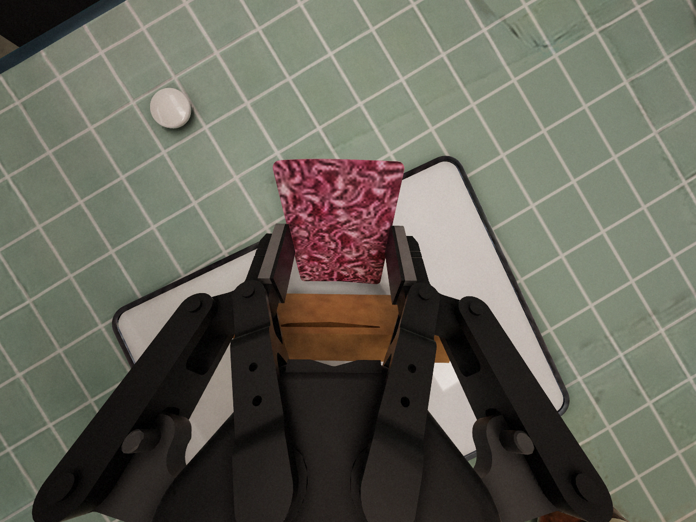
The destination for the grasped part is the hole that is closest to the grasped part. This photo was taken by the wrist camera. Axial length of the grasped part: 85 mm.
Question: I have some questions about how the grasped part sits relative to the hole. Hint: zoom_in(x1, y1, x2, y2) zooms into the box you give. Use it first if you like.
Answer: zoom_in(200, 140, 450, 390)
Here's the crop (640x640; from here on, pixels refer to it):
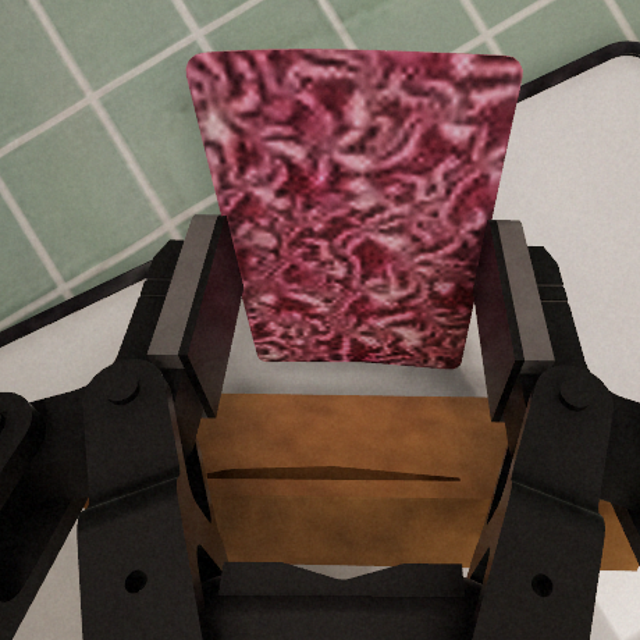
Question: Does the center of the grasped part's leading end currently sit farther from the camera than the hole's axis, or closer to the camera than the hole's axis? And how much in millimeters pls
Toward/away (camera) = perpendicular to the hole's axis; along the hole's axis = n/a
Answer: 34 mm farther
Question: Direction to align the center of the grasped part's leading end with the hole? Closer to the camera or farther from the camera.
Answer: Closer
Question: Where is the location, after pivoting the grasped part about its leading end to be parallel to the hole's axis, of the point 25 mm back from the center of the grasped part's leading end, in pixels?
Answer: x=358, y=284
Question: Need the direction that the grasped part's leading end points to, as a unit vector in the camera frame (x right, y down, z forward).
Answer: [-0.02, 0.67, 0.74]
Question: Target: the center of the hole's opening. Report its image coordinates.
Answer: x=333, y=472
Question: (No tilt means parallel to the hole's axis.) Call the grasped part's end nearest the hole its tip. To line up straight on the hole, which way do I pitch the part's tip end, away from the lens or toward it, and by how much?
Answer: Toward the lens, 18°
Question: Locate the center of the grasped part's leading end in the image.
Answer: x=359, y=364
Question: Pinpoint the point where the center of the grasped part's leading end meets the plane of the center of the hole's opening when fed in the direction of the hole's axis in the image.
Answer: x=360, y=381
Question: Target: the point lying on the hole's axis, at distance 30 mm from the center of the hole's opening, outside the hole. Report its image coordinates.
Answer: x=327, y=365
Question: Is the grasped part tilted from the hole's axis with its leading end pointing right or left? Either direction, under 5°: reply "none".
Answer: none
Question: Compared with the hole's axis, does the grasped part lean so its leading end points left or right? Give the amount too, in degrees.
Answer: 0°
